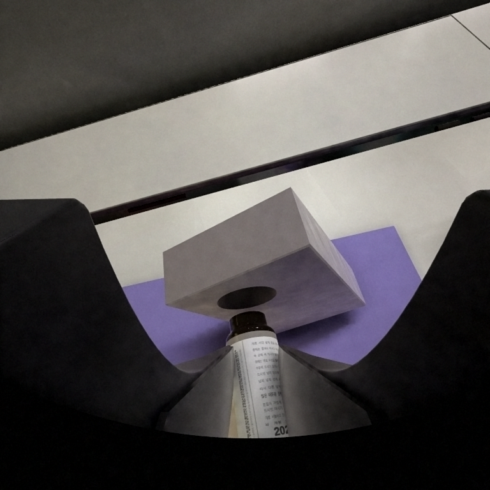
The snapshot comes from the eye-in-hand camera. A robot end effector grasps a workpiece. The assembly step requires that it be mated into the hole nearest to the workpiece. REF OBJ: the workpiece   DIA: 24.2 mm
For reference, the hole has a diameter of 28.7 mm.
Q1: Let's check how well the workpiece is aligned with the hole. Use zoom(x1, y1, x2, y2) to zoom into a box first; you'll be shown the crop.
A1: zoom(130, 210, 370, 450)
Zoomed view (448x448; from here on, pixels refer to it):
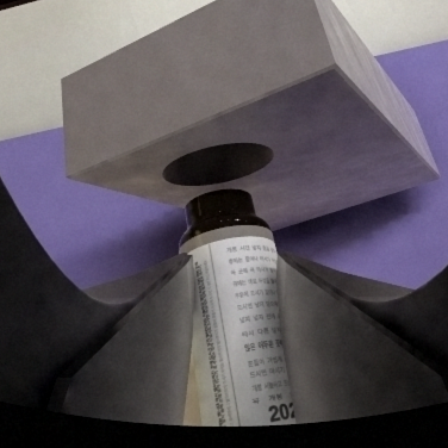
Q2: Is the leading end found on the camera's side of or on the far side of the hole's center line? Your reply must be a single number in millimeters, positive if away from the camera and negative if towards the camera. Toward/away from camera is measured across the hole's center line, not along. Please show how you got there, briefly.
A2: Leading end at [218, 204], hole at [218, 166]
Gap along the axis ≈ 6.5 mm
Pushed straight in, it lands at [214, 181]
Its miss has a component of 13.9 px away from the camera
Scale that way ≈ 1.21 px/mm
Offset = 13.9 / 1.21 = 11.5 mm
Final answer: 11.5
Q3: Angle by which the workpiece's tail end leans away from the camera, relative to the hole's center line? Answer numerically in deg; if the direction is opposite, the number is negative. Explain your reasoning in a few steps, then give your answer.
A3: If it were straight, the workpiece would be seen about 75° from end-on
It's seen about 67° from end-on
Its tail end leans 75 - 67 = 8° towards the camera, so its leading end points away from the camera
Final answer: -8
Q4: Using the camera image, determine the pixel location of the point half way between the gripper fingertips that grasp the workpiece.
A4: [230, 269]
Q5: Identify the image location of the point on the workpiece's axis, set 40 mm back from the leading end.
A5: [250, 372]
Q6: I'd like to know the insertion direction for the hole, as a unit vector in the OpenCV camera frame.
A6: [-0.18, -0.85, 0.49]
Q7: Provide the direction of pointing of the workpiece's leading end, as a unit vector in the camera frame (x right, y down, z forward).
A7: [-0.17, -0.78, 0.60]
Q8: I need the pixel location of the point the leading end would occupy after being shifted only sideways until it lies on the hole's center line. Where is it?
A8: [223, 190]
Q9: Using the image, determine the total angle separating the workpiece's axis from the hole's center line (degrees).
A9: 7 deg
